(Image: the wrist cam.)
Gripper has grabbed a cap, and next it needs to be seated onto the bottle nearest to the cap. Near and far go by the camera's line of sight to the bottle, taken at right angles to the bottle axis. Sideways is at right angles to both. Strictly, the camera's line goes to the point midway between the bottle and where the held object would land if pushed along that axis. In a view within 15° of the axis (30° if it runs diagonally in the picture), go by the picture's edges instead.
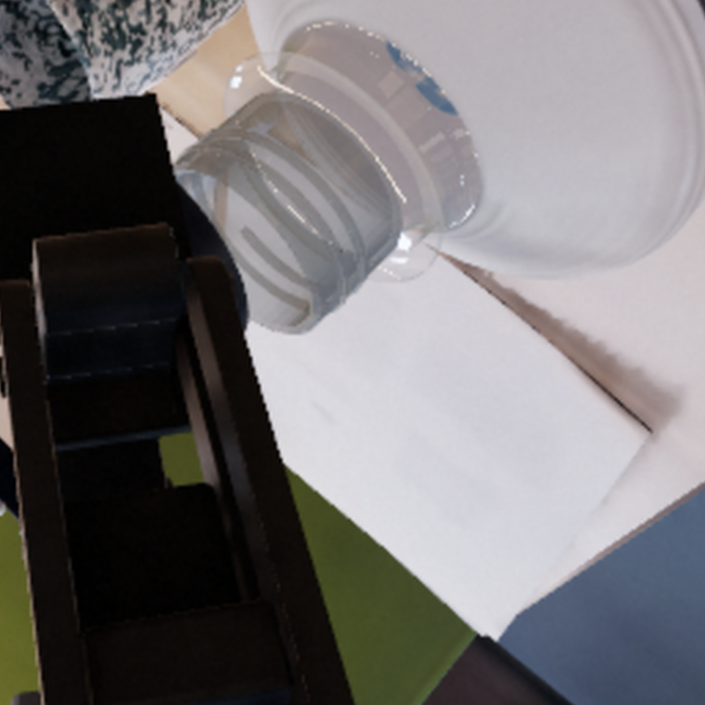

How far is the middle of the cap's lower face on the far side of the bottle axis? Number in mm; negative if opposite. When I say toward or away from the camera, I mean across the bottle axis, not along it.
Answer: 2.8

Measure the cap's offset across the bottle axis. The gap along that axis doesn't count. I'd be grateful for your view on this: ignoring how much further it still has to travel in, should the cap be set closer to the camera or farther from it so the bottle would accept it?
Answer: closer

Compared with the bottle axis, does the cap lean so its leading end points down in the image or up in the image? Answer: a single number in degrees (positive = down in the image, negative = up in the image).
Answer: 0

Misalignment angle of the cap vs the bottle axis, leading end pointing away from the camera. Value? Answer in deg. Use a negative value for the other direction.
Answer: 0
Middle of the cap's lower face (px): (152,237)
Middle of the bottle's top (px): (233,253)
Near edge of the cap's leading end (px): (193,195)
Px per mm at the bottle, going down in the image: 8.8
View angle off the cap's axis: 67°
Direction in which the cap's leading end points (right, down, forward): [0.72, -0.59, 0.37]
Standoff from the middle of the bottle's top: 5.1 mm
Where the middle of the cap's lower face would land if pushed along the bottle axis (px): (182,210)
